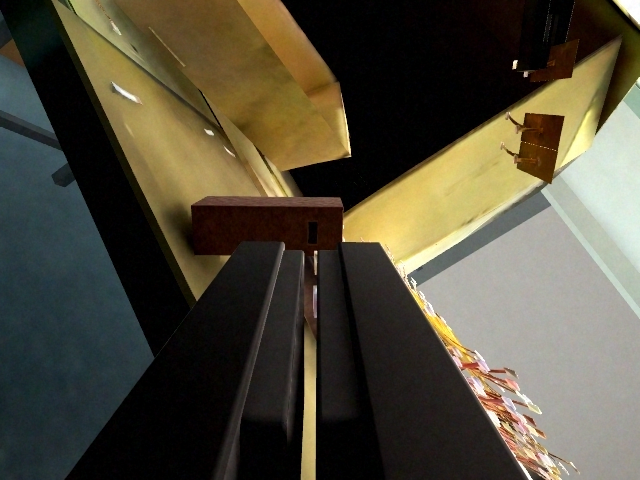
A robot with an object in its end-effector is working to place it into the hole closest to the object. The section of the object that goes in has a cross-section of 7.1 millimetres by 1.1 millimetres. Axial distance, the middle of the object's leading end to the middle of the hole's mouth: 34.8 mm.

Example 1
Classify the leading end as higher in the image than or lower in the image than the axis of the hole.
lower

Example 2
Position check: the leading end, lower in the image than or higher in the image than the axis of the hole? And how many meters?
lower, 0.0016 m
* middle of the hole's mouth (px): (312, 232)

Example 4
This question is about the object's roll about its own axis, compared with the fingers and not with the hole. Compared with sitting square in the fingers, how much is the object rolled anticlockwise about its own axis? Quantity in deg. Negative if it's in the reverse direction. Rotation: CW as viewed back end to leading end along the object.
1
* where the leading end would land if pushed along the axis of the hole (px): (316, 236)
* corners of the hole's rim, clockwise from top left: (308, 221), (317, 221), (316, 243), (308, 243)

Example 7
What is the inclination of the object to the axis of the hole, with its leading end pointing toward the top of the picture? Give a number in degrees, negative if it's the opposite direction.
0
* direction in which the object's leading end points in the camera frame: [-0.02, -0.25, 0.97]
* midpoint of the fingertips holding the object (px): (310, 328)
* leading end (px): (315, 259)

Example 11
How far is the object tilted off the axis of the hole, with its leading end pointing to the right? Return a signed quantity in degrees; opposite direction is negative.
-1
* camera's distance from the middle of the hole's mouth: 18.0 cm

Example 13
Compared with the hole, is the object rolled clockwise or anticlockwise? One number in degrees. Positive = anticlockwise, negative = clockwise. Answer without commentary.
1
